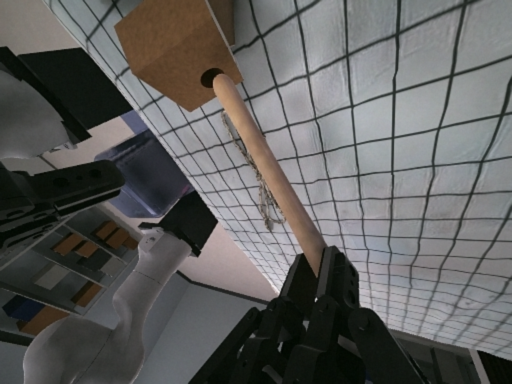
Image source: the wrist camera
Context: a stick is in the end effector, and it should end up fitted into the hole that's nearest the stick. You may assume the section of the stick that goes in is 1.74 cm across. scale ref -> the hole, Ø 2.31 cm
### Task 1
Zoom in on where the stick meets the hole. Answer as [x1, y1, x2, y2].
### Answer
[160, 0, 320, 160]
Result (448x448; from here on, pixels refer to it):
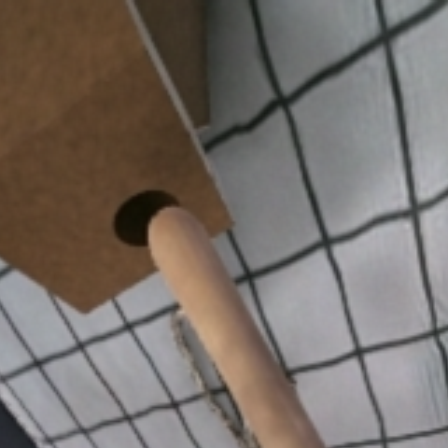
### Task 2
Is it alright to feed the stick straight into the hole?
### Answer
No. Tilt the stick's tail end 6° to the left and 4° further from the camera, pivoting on its leading end. Shift the stick 5 mm to the left and 14 mm further from the camera. Then push it straight in.
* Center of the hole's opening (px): (147, 220)
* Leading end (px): (167, 225)
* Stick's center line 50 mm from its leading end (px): (247, 365)
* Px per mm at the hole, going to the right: 3.1
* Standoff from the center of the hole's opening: 15 mm
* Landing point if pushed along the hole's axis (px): (149, 180)
